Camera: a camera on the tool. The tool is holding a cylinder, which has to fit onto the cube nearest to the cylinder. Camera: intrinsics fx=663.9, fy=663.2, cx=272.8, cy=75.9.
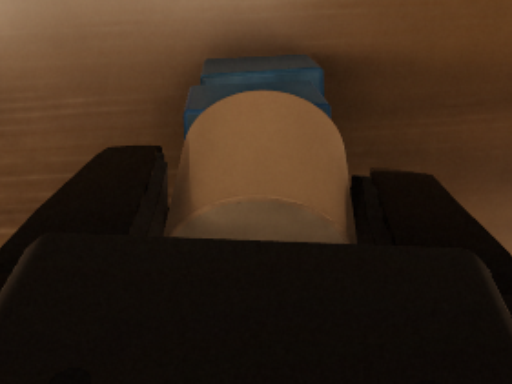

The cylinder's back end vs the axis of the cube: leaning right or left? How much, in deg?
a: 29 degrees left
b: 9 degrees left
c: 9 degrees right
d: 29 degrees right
b
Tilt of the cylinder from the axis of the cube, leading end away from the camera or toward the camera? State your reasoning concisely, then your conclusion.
Leading end at [263, 159]
20 mm back along its center line: [261, 234]
If it were straight, that would be at [272, 195]
The difference has a component of 38.5 px away from the camera
At about 6.22 px/mm, that's 38.5 / 6.22 = 6.2 mm
Its back end leans asin(6.2 / 20) = 18° that way, so its leading end points toward the camera
Answer: toward
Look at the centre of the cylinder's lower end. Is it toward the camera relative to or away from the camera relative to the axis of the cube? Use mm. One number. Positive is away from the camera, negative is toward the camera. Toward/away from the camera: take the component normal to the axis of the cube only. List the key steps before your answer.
Leading end at [263, 159], cube at [259, 176]
Gap along the axis ≈ 8.6 mm
Pushed straight on, it lands at [260, 146]
Its miss has a component of 28.8 px toward the camera
Scale that way ≈ 4.96 px/mm
Offset = 28.8 / 4.96 = 5.8 mm
Answer: -5.8
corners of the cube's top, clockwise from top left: [180, 109], [331, 102], [333, 240], [188, 249]
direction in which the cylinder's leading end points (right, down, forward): [0.01, -0.48, 0.88]
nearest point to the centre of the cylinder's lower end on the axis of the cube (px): [262, 191]
